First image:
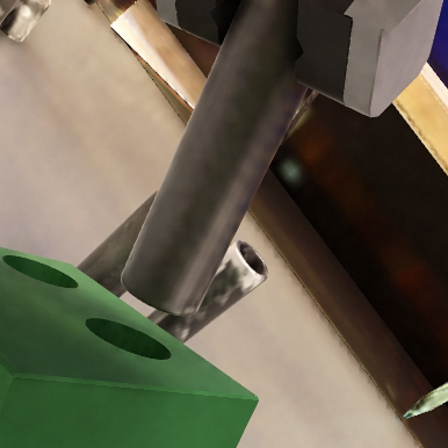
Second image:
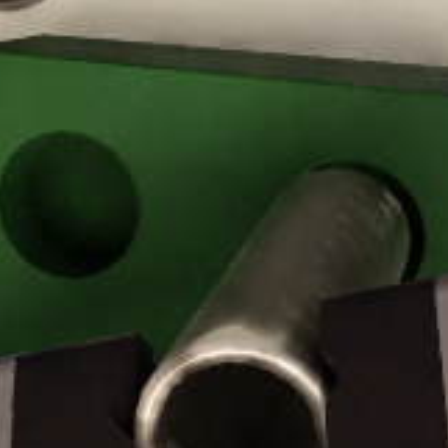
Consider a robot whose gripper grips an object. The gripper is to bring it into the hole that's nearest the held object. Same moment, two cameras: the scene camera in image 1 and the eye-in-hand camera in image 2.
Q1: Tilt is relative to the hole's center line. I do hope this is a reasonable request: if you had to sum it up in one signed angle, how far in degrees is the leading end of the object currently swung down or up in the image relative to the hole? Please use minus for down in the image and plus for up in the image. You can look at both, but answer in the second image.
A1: +4°
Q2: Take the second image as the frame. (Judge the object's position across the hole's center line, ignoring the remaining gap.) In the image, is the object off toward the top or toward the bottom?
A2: Top
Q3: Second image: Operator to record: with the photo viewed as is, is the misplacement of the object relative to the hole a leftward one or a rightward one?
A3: Rightward
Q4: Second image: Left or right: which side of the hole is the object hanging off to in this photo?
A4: right
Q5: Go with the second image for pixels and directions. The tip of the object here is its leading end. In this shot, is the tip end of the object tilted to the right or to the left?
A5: It's tilted to the left.
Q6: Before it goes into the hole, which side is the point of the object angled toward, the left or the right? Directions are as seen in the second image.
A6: It's angled toward the left.
